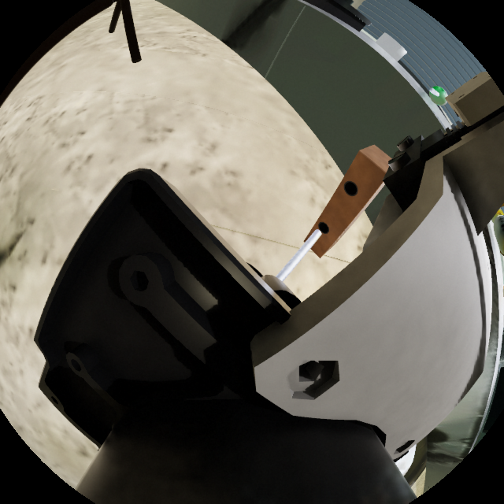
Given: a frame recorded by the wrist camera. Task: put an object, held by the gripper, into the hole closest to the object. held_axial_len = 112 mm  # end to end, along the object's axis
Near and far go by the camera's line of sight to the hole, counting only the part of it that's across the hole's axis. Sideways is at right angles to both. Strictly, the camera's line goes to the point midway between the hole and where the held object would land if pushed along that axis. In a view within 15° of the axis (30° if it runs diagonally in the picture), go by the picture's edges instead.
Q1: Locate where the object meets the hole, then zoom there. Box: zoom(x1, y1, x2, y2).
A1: zoom(260, 210, 360, 310)
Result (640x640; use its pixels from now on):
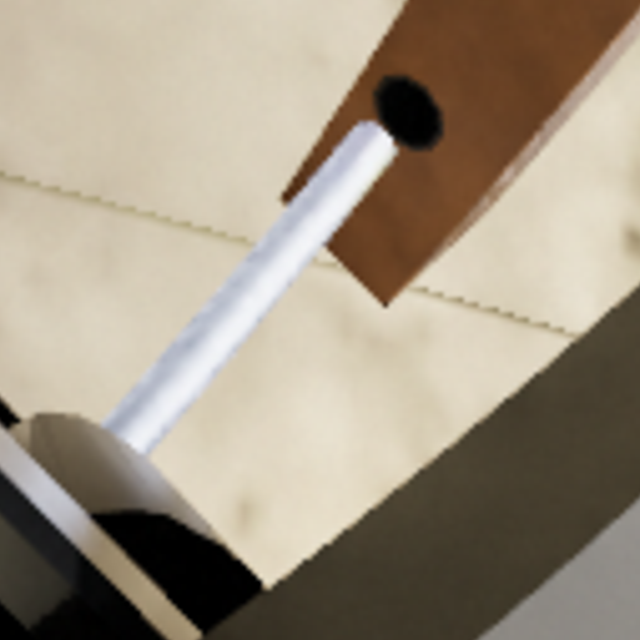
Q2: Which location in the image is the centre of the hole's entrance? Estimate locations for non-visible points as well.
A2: (408, 113)
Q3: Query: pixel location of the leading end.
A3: (375, 140)
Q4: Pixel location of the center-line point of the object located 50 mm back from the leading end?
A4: (132, 432)
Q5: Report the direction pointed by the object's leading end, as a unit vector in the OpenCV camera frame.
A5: [0.66, -0.65, 0.38]
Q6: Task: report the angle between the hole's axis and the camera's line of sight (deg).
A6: 46°
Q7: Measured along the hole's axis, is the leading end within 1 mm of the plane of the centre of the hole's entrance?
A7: no
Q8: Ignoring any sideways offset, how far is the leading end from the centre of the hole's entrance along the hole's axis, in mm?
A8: 8.8 mm
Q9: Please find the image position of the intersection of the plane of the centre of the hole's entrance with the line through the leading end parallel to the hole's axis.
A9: (415, 108)
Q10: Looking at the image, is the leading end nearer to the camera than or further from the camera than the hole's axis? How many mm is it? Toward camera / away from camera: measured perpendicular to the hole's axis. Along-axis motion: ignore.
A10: nearer, 1.5 mm
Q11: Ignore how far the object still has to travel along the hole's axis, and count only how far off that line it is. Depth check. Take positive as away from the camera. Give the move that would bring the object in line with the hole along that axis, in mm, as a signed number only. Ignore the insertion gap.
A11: +1.5
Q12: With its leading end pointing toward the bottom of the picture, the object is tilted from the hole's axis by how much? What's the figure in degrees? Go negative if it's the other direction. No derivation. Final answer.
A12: -10
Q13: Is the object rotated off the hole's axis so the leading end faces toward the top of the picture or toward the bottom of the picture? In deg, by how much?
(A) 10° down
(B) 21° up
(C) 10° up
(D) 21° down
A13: C
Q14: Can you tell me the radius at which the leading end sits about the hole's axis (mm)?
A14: 1.5 mm
